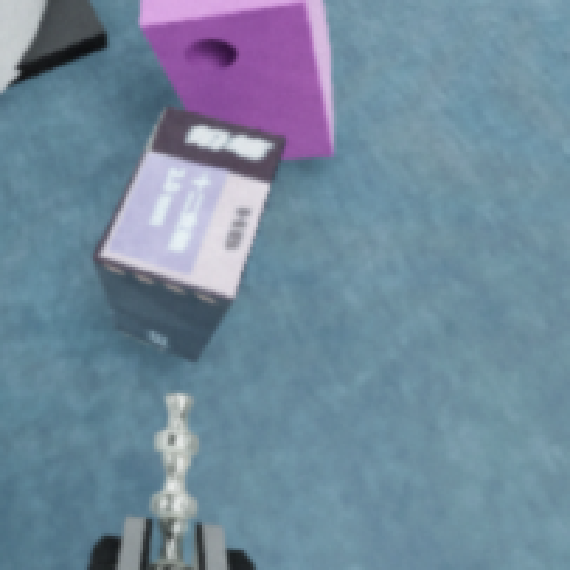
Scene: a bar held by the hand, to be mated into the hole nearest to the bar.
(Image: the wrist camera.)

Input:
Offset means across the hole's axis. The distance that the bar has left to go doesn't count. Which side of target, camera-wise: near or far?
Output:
Far.
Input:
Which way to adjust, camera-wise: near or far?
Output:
Near.
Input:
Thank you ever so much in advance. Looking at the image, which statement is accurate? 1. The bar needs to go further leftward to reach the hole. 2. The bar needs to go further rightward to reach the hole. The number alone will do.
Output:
2
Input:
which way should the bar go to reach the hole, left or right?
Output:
right
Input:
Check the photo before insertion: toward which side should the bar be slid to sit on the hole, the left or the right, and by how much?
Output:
The right, 4.8 mm
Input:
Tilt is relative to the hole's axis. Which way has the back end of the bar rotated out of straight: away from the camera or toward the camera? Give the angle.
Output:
Toward the camera, 9°
